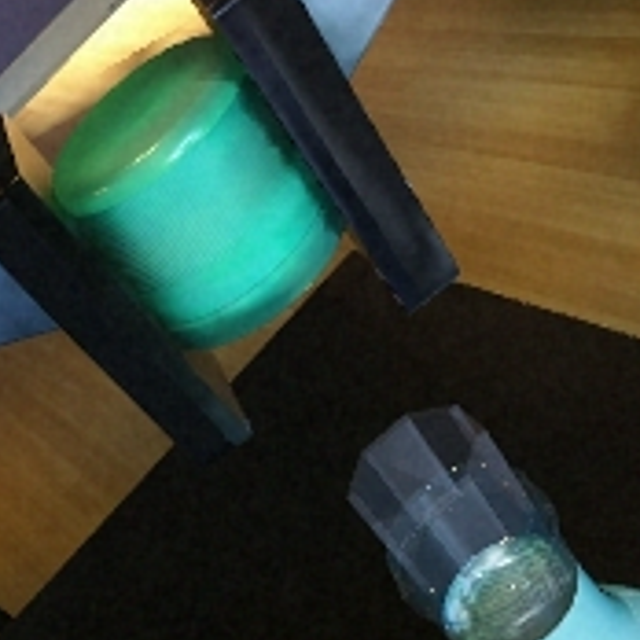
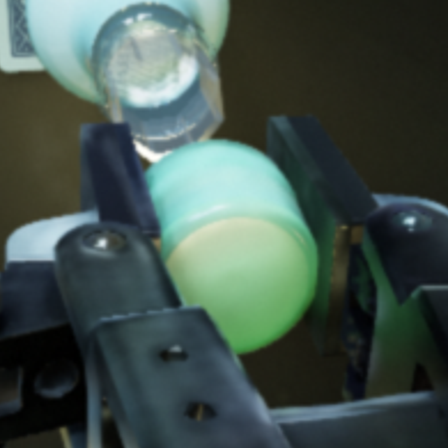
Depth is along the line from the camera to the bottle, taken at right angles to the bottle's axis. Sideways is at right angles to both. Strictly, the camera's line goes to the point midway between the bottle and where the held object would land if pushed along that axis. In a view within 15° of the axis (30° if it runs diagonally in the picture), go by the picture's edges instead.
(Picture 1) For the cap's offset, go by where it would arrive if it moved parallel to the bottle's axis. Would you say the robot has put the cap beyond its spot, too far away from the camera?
Yes

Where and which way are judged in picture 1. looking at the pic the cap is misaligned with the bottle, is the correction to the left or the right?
to the right

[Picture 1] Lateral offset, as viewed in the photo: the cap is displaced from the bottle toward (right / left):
Left
